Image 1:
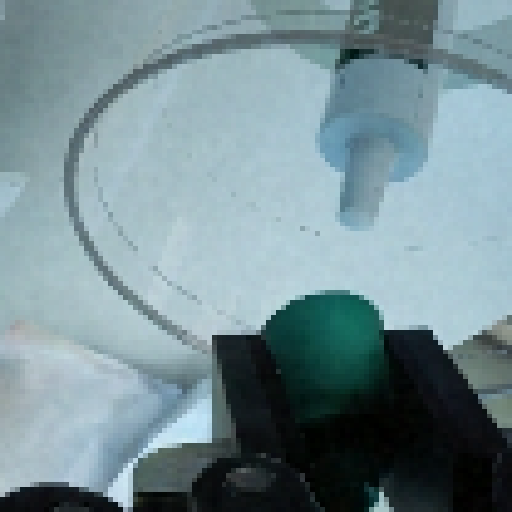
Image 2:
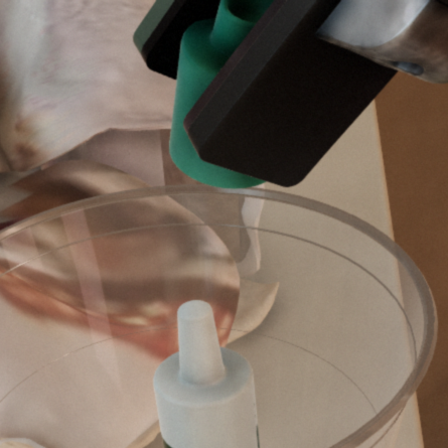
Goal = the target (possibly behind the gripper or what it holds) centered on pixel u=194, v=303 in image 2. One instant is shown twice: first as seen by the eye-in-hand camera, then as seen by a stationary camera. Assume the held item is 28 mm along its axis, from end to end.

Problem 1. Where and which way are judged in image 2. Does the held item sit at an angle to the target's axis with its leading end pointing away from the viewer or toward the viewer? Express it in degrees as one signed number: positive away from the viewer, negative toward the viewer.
11.8
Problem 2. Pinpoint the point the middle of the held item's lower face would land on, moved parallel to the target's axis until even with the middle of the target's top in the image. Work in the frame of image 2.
[235, 284]
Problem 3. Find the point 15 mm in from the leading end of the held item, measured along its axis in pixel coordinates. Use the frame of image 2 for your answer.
[240, 79]
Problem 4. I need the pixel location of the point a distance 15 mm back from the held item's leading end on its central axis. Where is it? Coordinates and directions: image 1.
[330, 419]
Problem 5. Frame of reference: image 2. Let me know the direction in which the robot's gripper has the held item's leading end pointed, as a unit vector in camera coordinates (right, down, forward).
[-0.05, 0.68, 0.73]
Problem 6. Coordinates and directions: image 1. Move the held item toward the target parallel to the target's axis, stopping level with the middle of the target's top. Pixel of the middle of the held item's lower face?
[350, 190]
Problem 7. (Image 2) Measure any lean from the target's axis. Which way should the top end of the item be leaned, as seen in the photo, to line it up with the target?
Left
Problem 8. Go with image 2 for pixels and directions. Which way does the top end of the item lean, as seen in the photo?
Right
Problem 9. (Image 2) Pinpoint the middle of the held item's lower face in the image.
[225, 156]
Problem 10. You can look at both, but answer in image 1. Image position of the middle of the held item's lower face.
[319, 330]
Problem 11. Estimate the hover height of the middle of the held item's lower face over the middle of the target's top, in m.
0.0250
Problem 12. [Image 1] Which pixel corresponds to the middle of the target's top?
[354, 226]
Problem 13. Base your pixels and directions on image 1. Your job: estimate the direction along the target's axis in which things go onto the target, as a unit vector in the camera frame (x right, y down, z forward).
[0.25, -0.83, 0.50]
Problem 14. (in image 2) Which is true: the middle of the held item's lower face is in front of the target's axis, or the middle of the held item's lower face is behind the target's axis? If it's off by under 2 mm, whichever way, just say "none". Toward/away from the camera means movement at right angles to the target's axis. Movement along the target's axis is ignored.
Behind
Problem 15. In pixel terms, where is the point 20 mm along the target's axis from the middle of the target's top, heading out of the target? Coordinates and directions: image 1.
[331, 334]
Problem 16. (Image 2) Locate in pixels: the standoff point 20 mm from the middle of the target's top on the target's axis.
[183, 202]
